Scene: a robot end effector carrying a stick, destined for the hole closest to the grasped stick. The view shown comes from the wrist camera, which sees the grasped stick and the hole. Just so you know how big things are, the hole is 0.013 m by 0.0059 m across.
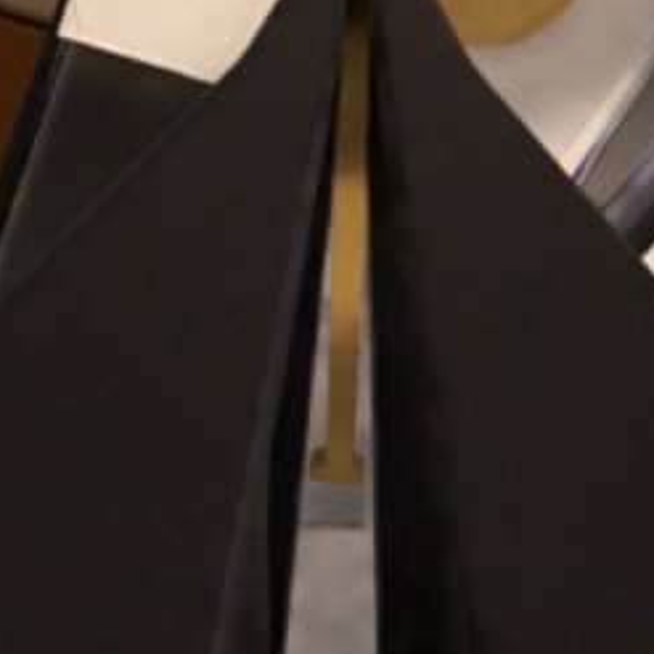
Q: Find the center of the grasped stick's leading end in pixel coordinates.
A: [337, 474]

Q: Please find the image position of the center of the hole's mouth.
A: [332, 507]

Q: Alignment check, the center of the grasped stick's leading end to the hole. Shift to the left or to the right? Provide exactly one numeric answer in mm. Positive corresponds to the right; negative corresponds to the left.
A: -0.6

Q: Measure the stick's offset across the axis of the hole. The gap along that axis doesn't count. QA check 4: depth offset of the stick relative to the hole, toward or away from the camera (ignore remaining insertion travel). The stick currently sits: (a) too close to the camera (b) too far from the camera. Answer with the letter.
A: a

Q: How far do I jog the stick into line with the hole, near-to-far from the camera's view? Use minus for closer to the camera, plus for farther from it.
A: +4.4 mm

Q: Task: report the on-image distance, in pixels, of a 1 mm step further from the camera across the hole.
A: 6.7

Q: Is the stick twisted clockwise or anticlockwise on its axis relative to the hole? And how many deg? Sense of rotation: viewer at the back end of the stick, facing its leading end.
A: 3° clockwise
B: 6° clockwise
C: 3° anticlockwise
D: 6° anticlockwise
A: B

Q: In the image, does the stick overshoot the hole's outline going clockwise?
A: Yes.

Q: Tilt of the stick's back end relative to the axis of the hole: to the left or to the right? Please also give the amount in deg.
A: 1° left

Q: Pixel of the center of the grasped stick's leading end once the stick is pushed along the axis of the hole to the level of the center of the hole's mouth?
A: [333, 538]

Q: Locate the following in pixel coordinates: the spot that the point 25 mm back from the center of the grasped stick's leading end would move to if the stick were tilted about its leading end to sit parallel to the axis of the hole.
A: [342, 389]
